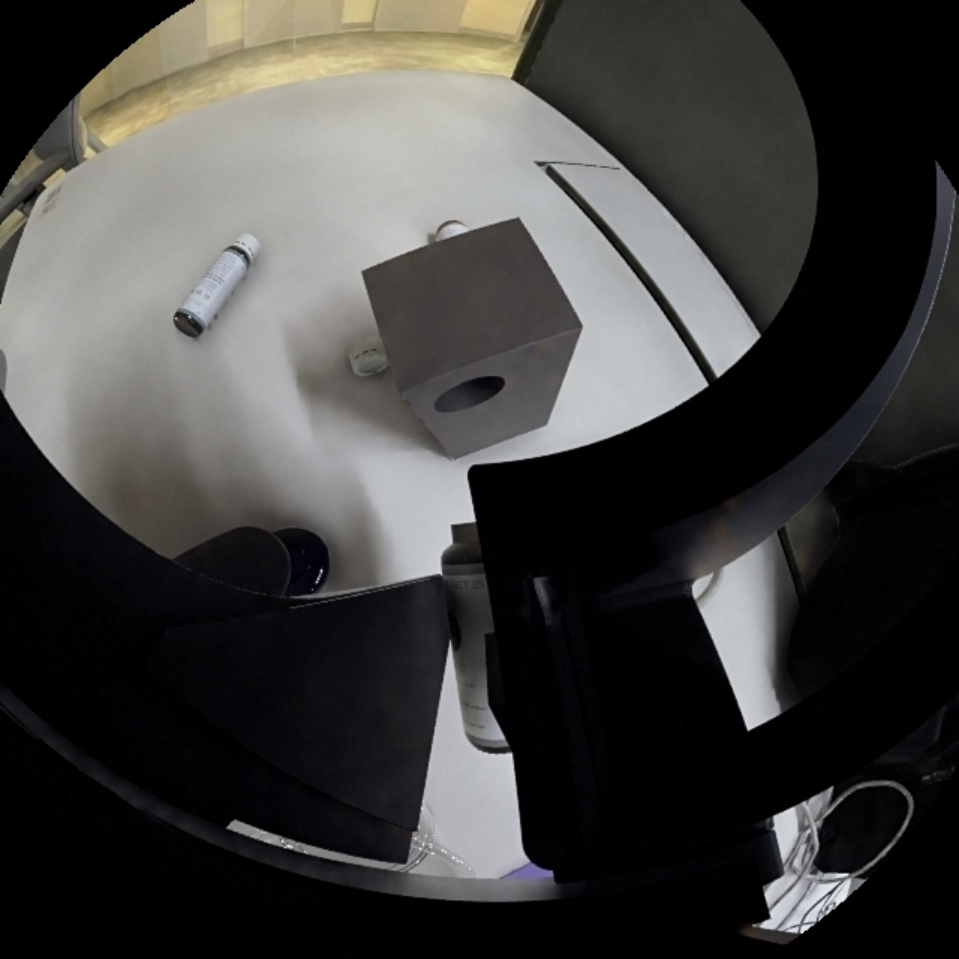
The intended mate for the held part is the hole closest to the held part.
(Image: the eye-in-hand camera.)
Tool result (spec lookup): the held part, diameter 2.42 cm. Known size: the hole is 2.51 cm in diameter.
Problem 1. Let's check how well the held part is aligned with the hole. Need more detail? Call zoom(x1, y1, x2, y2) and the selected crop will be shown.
zoom(140, 300, 630, 790)
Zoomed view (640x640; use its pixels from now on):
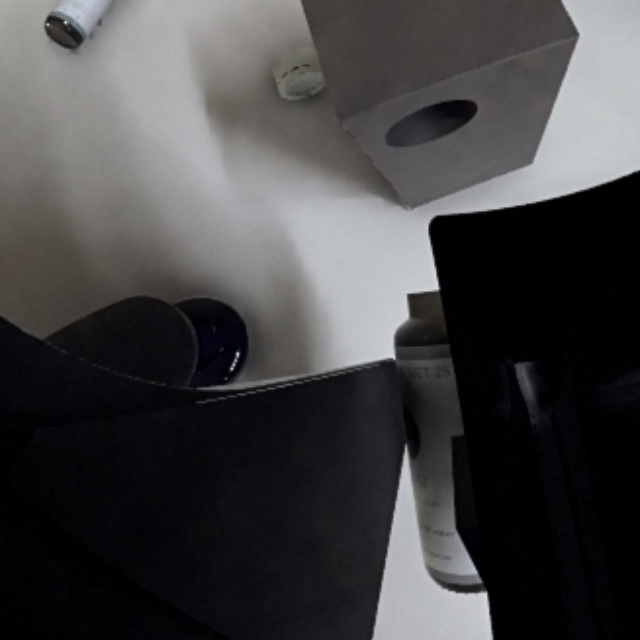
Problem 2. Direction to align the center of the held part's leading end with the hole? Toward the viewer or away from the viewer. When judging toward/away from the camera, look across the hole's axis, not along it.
Away
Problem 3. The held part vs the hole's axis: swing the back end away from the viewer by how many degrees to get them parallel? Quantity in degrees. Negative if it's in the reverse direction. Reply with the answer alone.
-1
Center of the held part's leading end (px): (442, 289)
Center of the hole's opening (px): (431, 124)
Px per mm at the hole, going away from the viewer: 1.4
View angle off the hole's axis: 70 degrees
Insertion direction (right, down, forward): [-0.35, -0.93, 0.13]
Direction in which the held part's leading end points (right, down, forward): [-0.11, -0.99, 0.11]
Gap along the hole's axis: 40.1 mm
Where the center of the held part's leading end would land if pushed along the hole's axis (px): (383, 128)
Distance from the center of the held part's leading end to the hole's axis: 14.6 mm
